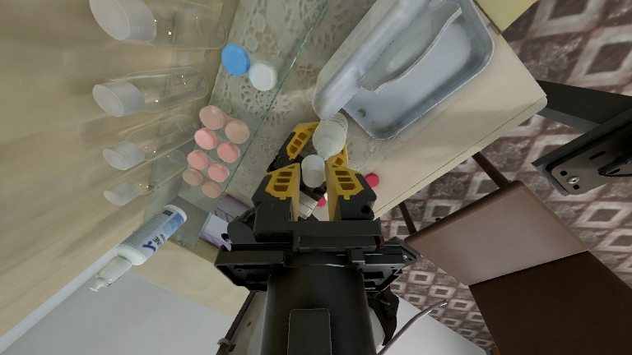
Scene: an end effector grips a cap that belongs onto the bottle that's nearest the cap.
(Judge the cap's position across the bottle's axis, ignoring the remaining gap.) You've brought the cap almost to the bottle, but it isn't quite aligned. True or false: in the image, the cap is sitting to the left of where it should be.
True
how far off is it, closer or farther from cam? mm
farther, 4.0 mm
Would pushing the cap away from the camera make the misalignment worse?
Yes
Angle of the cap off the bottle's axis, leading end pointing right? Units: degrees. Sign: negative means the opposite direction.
-9.8
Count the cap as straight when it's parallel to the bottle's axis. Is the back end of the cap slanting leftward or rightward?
It slants rightward.
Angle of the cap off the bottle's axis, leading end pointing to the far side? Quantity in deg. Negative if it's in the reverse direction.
9.3
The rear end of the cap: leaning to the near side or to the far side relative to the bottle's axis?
Near side
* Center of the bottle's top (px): [322, 158]
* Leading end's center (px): [313, 165]
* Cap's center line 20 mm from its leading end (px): [313, 174]
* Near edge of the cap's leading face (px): [316, 154]
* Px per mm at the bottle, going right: 0.9
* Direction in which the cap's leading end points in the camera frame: [-0.03, -0.48, 0.88]
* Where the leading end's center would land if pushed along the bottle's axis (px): [315, 159]
